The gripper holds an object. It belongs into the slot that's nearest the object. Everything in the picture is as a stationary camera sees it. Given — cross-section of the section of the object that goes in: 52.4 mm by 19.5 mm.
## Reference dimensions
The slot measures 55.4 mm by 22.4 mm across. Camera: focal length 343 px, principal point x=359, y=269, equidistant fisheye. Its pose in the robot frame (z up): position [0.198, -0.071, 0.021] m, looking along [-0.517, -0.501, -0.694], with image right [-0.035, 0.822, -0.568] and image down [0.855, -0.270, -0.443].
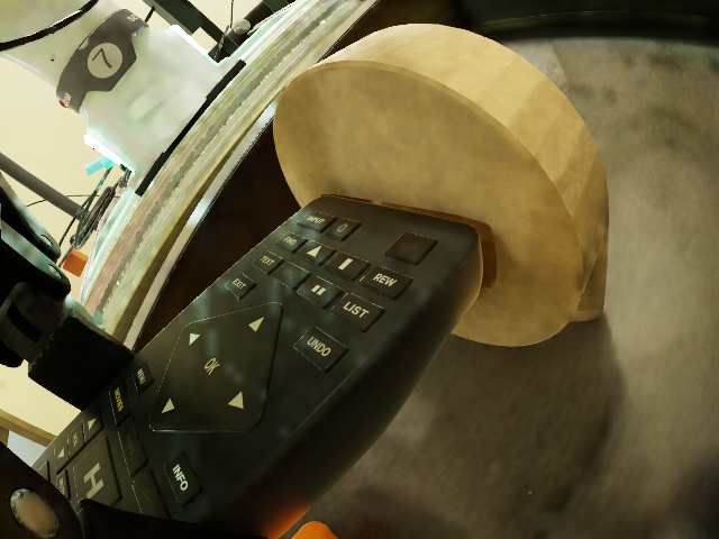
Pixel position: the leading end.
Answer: x=399, y=233

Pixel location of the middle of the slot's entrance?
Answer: x=400, y=235

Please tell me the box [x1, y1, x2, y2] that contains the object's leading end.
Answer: [327, 193, 484, 282]

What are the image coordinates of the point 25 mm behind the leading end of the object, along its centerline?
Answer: x=328, y=301

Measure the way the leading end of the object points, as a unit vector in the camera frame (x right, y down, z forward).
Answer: [0.66, -0.64, 0.38]

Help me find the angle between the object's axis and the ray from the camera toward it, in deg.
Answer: 59

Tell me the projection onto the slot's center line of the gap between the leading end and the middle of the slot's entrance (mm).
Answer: 1.2

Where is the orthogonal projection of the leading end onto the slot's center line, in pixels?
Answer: x=398, y=238

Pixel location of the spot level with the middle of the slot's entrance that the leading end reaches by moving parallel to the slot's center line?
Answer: x=401, y=230

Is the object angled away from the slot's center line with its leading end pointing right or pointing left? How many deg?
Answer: 4 degrees right

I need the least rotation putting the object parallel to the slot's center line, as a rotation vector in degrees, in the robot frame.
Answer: [3, 5, 1]

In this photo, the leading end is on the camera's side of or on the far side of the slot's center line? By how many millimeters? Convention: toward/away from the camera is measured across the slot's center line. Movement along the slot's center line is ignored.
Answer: 2.5 mm to the camera's side

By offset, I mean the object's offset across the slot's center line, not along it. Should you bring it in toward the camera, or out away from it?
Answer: Out away from it

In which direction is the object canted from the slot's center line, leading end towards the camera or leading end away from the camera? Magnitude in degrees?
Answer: 3 degrees away

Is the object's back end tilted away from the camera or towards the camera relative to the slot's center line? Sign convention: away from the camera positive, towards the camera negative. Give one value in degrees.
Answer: -3

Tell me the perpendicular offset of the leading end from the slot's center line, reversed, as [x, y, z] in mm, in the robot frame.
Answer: [-0.3, -1.4, -2.1]

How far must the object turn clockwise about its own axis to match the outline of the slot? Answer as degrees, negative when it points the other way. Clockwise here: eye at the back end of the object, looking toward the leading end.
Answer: -2

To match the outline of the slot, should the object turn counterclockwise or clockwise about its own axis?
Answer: Counterclockwise
